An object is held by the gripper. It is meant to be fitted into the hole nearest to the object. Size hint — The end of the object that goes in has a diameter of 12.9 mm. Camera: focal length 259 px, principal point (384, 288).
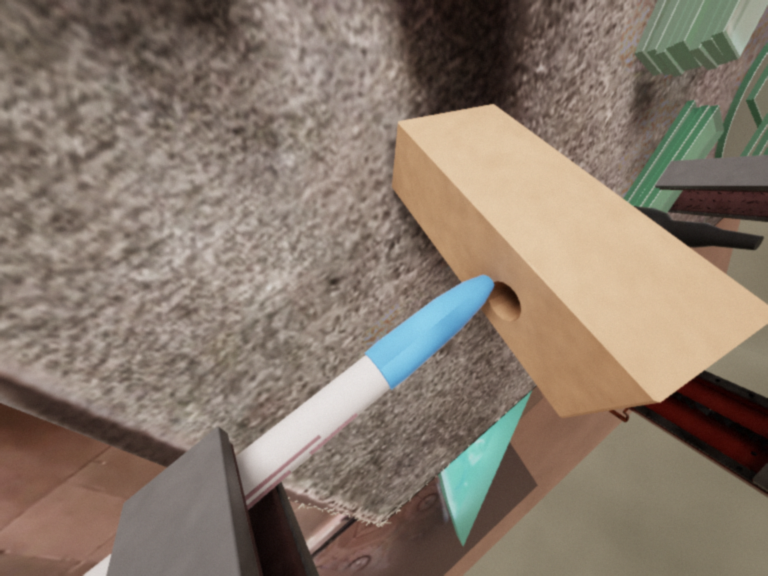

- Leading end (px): (488, 280)
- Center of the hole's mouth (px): (503, 301)
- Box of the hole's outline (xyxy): [487, 281, 520, 321]
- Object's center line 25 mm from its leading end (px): (436, 323)
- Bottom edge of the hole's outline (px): (513, 321)
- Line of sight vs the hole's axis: 53°
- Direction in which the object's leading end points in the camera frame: [0.78, -0.55, 0.31]
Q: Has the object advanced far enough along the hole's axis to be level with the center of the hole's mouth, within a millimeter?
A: Yes
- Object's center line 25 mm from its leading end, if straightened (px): (426, 306)
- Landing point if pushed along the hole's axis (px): (490, 279)
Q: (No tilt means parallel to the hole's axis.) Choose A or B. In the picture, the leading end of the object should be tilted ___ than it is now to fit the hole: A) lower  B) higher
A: A
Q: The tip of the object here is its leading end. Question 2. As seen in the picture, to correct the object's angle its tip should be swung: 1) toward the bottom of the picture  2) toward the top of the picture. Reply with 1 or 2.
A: 1
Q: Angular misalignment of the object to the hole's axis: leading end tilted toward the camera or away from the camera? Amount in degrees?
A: 0°
